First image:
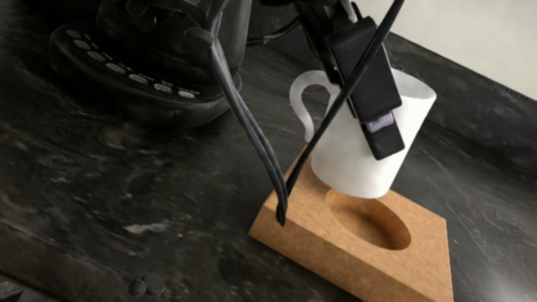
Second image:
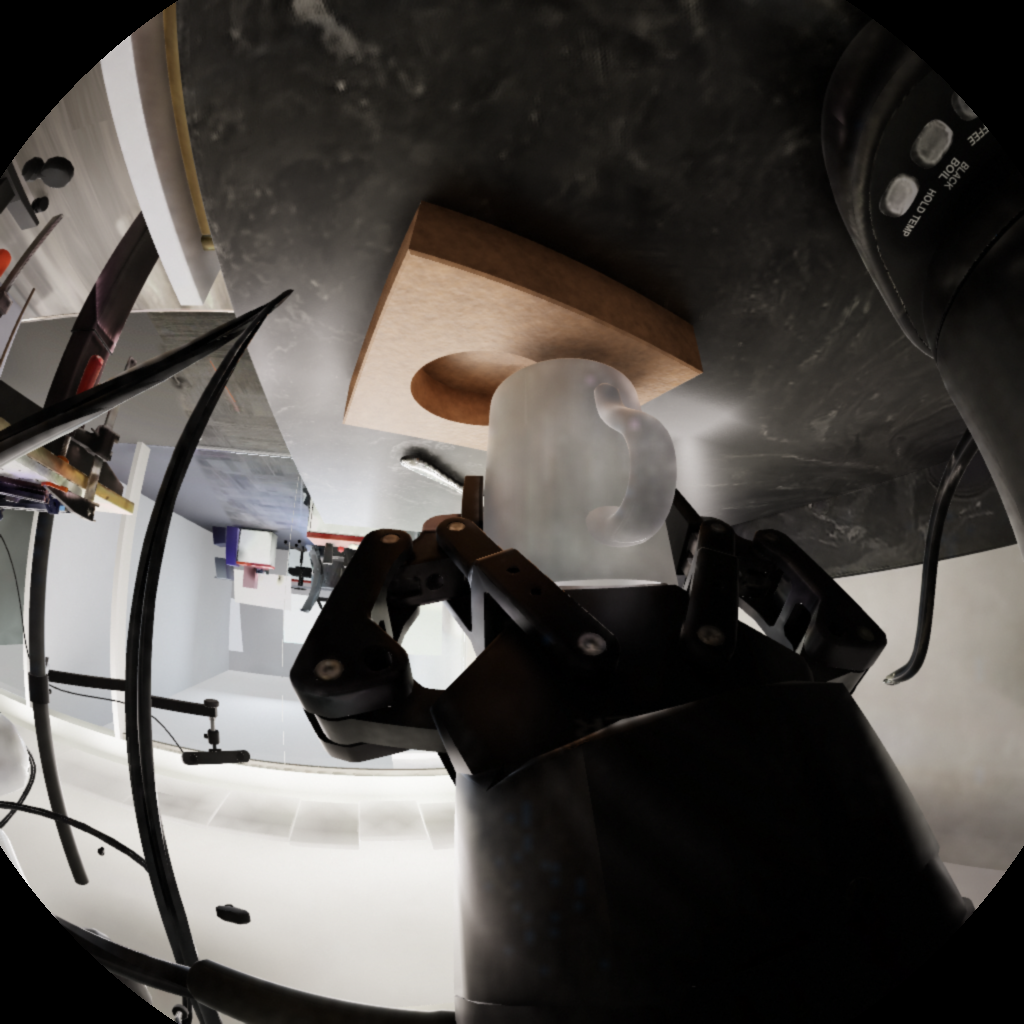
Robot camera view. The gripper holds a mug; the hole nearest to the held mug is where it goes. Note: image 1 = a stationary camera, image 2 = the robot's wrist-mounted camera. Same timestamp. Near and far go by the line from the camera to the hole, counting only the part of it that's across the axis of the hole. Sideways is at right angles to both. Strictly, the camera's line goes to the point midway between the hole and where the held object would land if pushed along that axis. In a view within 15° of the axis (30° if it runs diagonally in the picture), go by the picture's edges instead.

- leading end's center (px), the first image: [348, 176]
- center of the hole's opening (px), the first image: [368, 216]
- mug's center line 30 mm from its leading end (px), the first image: [361, 143]
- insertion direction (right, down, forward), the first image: [-0.39, 0.82, 0.42]
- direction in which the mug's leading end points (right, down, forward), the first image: [-0.25, 0.86, 0.44]
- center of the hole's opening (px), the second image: [486, 394]
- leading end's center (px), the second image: [564, 404]
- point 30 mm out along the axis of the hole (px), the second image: [483, 453]
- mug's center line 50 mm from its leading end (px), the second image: [572, 511]
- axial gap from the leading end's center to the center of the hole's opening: 10.5 mm
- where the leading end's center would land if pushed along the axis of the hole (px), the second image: [563, 384]
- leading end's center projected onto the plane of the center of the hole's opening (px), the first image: [342, 186]
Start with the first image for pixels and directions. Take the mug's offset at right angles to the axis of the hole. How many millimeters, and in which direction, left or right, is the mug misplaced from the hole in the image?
28.6 mm, left
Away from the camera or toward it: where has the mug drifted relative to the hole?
Away from it
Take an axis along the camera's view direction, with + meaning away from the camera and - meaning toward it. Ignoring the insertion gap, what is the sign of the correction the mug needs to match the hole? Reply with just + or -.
-
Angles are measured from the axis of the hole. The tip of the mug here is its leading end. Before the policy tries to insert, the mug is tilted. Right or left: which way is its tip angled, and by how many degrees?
Right, 7.6 degrees
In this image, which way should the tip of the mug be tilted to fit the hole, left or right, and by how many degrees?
Left, 7.6 degrees
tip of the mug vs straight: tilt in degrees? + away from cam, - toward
+3.6°
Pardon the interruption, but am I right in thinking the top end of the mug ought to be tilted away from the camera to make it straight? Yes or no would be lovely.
Yes
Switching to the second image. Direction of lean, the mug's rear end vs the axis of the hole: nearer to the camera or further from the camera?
nearer
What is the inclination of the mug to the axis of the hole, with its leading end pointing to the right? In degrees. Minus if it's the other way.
-1.6
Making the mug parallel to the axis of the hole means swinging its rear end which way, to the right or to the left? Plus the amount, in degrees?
left, 1.6°
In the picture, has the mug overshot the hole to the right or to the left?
It has overshot to the right.
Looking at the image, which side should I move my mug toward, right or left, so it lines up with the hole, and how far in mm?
Left, 35.3 mm
